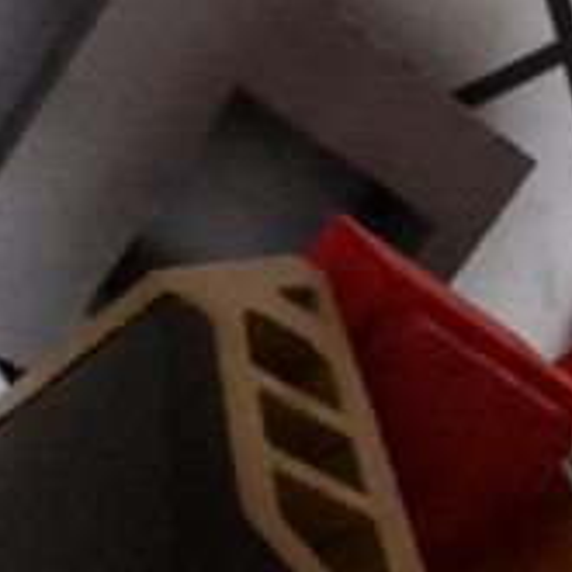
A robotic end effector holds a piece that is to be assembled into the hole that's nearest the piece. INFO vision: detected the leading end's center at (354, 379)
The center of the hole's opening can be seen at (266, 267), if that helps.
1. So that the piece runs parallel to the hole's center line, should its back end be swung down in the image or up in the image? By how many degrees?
1° up
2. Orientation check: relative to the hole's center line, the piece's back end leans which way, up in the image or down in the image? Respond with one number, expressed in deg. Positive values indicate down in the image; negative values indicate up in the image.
+1
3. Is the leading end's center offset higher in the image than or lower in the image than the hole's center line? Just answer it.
Lower
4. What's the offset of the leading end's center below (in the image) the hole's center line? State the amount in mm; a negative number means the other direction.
+5.6
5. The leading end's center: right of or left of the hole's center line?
Right
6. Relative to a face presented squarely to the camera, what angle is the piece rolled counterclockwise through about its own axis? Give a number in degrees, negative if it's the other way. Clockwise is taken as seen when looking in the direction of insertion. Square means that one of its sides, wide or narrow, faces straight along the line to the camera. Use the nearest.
+19
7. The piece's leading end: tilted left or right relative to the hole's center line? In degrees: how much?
1° right
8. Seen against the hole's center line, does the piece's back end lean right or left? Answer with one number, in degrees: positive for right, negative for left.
-1
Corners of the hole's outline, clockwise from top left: (236, 83), (438, 224), (292, 428), (82, 313)
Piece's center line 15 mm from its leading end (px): (398, 437)
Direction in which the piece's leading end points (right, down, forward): [-0.30, -0.41, 0.86]
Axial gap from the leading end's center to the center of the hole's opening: 27.0 mm
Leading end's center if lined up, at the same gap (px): (328, 341)
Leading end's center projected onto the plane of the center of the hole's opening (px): (290, 301)
